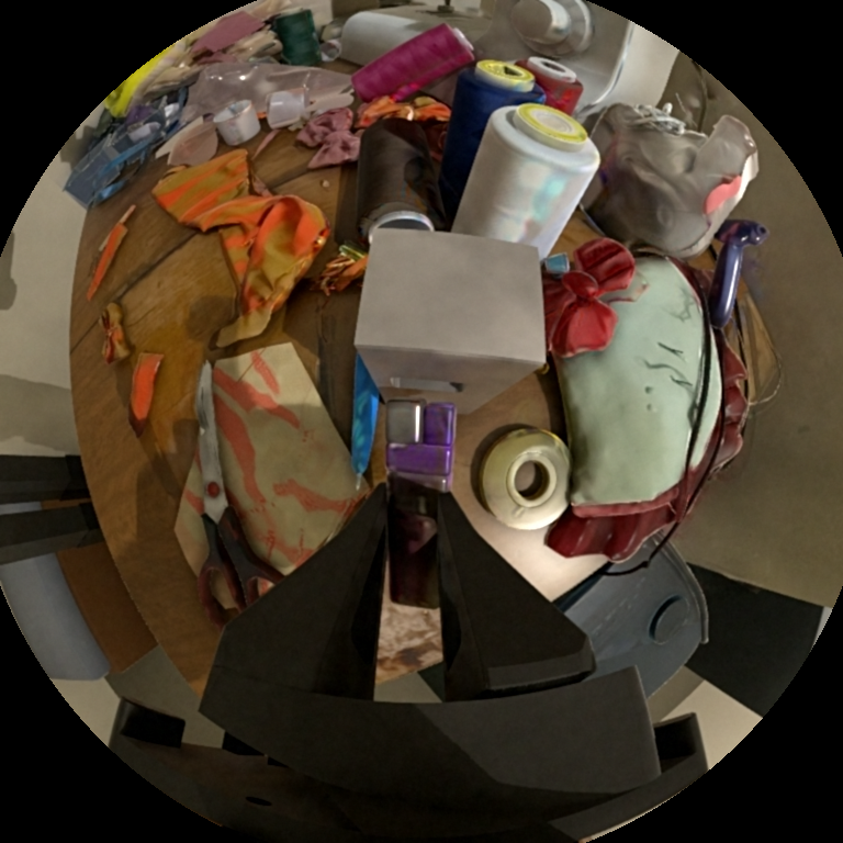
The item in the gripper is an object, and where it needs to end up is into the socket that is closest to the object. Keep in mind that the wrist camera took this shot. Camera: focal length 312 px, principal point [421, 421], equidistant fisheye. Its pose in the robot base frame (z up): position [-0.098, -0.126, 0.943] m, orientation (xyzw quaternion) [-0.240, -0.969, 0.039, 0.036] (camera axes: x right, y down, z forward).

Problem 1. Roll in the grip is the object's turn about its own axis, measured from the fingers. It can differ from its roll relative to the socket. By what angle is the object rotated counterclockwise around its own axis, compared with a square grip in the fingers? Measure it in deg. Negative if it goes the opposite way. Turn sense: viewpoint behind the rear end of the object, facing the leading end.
11
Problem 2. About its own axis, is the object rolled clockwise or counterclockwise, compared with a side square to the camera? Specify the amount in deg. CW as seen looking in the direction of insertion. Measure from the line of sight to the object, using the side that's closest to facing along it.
Counterclockwise, 11°
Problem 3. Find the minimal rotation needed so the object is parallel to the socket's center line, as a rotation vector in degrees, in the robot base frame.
[13, -8, -4]
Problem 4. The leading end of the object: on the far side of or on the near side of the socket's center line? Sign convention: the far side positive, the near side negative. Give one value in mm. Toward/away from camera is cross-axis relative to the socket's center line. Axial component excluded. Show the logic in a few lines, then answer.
Leading end at [421, 399], socket at [428, 385]
Gap along the axis ≈ 5.8 mm
Pushed straight in, it lands at [422, 381]
Its miss has a component of 3.6 px to the near side
Scale that way ≈ 0.65 px/mm
Offset = 3.6 / 0.65 = 5.5 mm
So: -5.5
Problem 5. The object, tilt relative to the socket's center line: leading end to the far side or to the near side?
Near side
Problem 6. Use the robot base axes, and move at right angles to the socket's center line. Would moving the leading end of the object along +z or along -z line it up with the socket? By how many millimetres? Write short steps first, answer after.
Move right ≈ 2.1 mm, along [-0.84, 0.53, 0.05]
Move to the far side ≈ 5.5 mm, along [-0.04, 0.03, -1.00]
z: 2.1 × 0.05 + 5.5 × -1.0 = -5.4 mm
So: -z, 5.4 mm
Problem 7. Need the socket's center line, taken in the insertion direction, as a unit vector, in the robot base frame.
[-0.53, -0.84, 0.00]
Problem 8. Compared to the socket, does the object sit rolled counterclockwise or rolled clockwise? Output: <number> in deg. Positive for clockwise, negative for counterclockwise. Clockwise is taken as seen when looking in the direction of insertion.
-12
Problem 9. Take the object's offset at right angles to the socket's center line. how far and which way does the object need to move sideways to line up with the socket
2.1 mm right
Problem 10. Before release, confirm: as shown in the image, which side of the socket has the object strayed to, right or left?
Left
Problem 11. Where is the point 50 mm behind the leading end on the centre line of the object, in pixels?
[417, 536]
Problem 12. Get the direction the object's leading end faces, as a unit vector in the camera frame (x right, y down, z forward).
[0.03, -0.99, -0.17]
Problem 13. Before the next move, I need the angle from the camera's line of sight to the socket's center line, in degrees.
78°
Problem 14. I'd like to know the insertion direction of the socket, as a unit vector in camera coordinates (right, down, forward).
[0.08, -0.99, 0.10]
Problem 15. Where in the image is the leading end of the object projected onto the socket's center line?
[427, 402]
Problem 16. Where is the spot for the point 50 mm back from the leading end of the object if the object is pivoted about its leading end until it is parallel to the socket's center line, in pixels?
[409, 551]
